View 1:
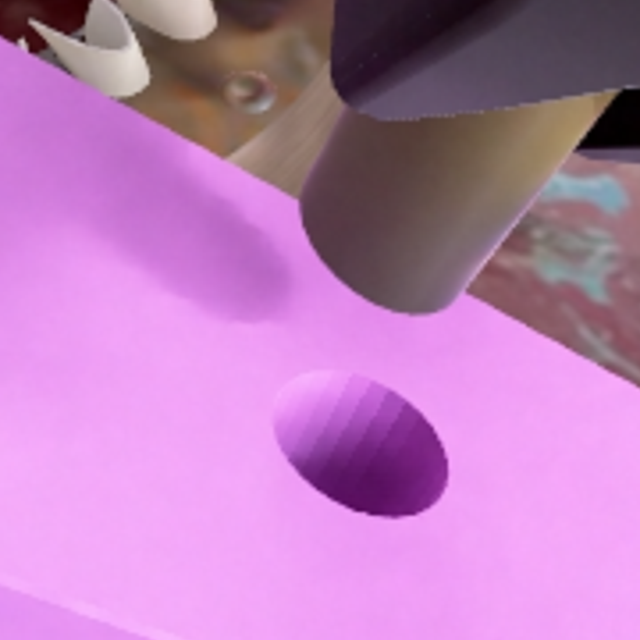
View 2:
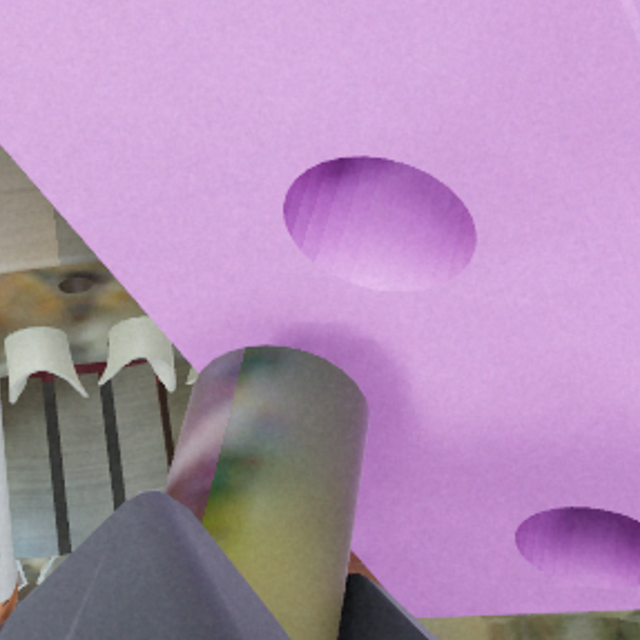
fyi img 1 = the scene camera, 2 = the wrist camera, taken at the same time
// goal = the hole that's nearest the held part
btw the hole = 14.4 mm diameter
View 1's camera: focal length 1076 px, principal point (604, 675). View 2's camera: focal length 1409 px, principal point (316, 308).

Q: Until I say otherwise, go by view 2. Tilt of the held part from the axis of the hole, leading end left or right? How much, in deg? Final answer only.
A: left, 4°
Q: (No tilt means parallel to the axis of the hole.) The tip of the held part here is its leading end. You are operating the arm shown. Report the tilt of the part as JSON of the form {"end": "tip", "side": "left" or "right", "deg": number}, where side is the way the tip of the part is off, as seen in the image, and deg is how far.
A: {"end": "tip", "side": "left", "deg": 4}
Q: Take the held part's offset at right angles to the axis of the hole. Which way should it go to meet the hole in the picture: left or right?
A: Right
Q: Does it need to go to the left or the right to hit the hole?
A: right
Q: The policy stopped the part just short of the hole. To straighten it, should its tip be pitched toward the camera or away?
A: Its tip should be pitched toward the camera.
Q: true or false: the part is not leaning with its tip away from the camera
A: false
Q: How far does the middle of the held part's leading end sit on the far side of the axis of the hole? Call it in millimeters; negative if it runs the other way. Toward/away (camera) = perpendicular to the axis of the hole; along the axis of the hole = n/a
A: +8.5
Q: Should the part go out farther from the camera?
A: No
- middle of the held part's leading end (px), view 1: (385, 239)
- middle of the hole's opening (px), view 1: (364, 442)
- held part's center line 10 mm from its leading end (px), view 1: (448, 141)
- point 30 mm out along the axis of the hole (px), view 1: (551, 117)
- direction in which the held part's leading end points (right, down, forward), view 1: [-0.57, 0.35, 0.74]
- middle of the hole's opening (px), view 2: (378, 227)
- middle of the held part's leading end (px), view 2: (281, 406)
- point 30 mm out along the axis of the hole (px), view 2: (280, 586)
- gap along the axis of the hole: 12.0 mm
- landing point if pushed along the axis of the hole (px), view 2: (317, 284)
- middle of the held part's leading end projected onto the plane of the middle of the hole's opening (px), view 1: (328, 352)
